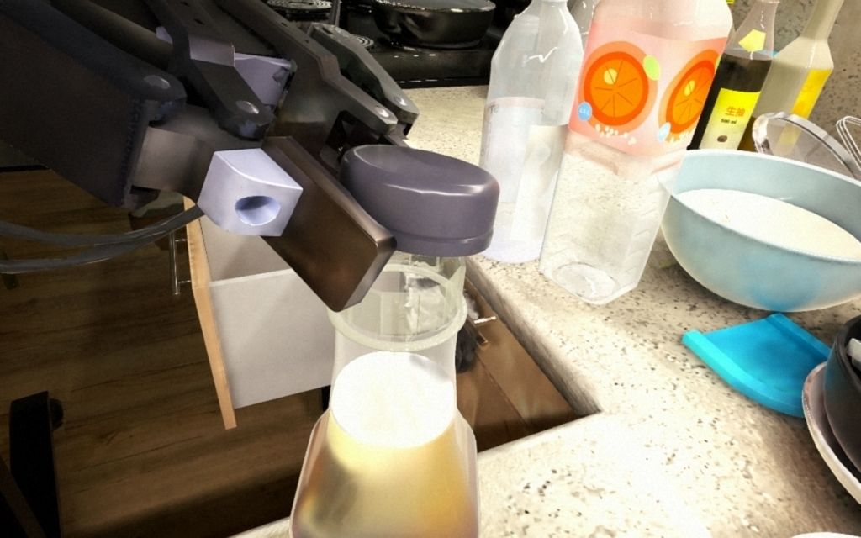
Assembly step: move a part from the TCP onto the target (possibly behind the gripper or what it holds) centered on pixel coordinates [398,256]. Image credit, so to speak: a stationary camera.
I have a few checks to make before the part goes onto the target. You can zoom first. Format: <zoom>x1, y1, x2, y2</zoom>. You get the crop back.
<zoom>260, 130, 540, 410</zoom>
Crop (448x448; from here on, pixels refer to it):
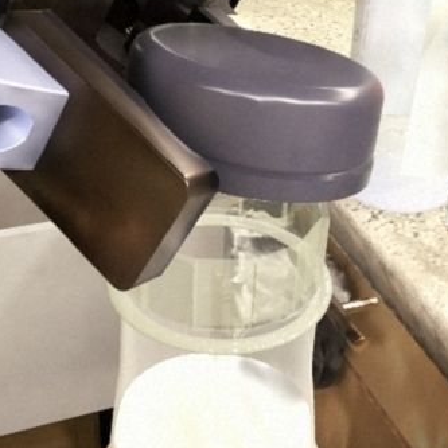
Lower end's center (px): [243, 151]
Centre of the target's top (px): [221, 201]
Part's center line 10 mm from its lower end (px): [255, 90]
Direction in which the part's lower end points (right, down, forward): [-0.19, 0.90, 0.39]
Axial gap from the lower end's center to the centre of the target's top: 8 mm
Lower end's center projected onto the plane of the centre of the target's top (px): [241, 194]
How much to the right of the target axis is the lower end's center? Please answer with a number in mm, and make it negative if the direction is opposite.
3
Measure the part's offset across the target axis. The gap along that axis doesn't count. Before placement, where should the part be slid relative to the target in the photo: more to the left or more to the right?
It should be slid more to the left.
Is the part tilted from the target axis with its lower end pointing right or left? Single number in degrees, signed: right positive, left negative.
-7.2
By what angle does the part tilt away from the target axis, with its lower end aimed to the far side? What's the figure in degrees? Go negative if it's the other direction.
-10.3
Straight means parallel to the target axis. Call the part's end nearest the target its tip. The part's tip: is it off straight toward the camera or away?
Toward, by 10.3°.
